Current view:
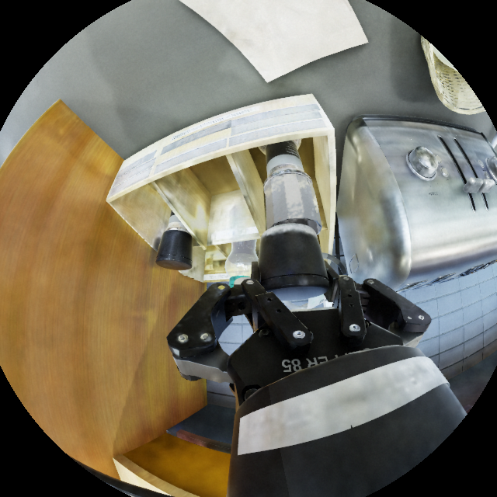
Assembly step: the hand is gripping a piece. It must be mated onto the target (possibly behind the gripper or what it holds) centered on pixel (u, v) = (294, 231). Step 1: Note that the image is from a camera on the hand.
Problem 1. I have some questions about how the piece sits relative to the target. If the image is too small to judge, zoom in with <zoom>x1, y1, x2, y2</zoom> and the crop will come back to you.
<zoom>240, 210, 360, 330</zoom>
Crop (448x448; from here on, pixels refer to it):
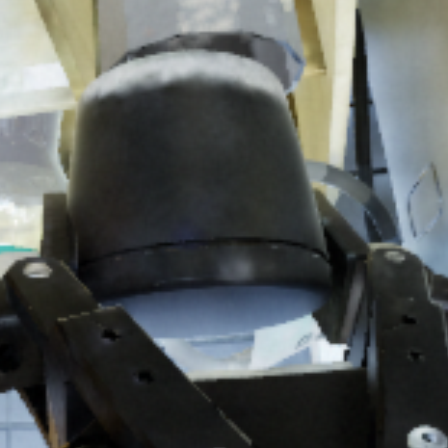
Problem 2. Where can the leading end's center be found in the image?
[180, 104]
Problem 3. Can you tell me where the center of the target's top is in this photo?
[203, 82]
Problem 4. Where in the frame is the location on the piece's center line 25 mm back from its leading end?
[188, 202]
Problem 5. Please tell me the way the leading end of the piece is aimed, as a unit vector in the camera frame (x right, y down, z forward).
[0.02, -0.91, 0.42]
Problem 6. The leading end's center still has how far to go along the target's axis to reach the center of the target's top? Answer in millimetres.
3.5 mm
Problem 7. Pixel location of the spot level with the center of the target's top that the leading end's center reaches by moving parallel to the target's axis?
[179, 91]
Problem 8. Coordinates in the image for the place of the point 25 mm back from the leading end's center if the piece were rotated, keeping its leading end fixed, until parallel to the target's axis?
[189, 204]
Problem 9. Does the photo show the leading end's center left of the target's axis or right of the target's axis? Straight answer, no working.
Left
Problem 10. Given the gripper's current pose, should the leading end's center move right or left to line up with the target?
Right
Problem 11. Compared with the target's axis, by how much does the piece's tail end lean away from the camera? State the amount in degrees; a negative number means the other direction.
-3
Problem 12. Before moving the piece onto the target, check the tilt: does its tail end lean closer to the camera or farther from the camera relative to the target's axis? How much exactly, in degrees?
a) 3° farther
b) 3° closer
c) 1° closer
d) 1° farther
b
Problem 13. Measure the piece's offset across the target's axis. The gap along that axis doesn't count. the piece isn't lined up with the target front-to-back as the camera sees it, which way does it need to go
forward, toward the camera
